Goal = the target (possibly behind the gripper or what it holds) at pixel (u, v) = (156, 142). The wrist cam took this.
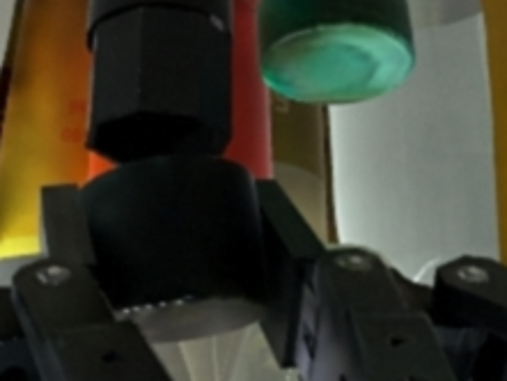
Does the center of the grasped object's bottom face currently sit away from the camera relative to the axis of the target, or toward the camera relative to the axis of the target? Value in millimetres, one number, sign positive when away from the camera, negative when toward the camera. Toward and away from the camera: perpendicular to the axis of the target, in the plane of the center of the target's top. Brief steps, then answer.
Leading end at (164, 192), target at (156, 142)
Gap along the axis ≈ 9.6 mm
Pushed straight on, it lands at (166, 146)
Its miss has a component of 3.4 px away from the camera
Scale that way ≈ 2.3 px/mm
Offset = 3.4 / 2.3 = 1.5 mm
Final answer: 1.5
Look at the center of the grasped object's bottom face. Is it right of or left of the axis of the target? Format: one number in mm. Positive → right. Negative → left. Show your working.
Leading end at (164, 192), target at (156, 142)
Gap along the axis ≈ 9.6 mm
Pushed straight on, it lands at (166, 146)
Its miss has a component of 9.4 px right
Scale that way ≈ 5.2 px/mm
Offset = 9.4 / 5.2 = 1.8 mm
Final answer: 1.8
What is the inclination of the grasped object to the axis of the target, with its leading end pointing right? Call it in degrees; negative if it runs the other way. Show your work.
Leading end at (164, 192)
20 mm back along its center line: (176, 294)
If it were straight, that would be at (159, 294)
The difference has a component of 16.8 px right
At about 5.53 px/mm, that's 16.8 / 5.53 = 3.0 mm
Its rear end leans asin(3.0 / 20) = 9° that way, so its leading end points left
Final answer: -9
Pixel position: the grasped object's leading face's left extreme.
(73, 201)
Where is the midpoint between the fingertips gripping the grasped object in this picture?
(156, 224)
